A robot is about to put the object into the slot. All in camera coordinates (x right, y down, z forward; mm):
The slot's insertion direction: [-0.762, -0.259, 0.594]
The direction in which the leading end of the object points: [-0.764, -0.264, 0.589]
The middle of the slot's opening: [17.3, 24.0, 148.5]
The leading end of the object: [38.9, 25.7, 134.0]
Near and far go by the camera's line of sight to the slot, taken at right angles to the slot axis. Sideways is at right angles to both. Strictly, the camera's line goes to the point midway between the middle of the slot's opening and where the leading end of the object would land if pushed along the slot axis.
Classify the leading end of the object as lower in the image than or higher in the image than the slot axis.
higher
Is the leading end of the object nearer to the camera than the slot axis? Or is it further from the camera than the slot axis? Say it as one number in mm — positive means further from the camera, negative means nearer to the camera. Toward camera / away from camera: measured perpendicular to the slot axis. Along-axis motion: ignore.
0.2
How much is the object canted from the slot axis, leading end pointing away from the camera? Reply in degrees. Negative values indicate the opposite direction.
-0.4
